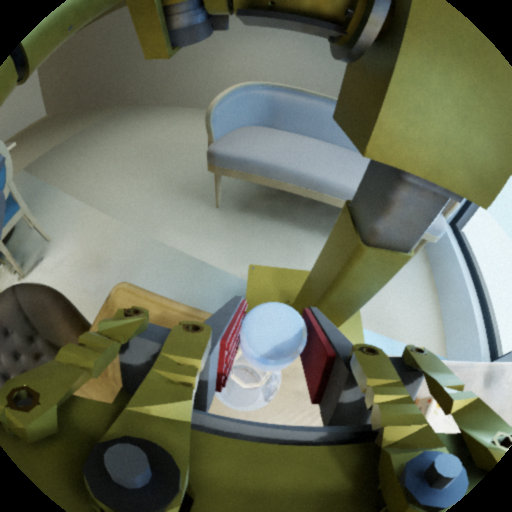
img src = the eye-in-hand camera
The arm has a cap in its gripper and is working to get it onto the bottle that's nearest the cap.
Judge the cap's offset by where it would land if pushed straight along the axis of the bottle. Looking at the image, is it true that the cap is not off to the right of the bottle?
No
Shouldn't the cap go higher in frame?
No
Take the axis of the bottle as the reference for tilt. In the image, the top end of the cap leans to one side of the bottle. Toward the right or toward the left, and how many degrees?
Toward the left, 5°
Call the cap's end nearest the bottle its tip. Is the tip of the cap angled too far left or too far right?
Too far right
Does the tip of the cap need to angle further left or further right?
Further left
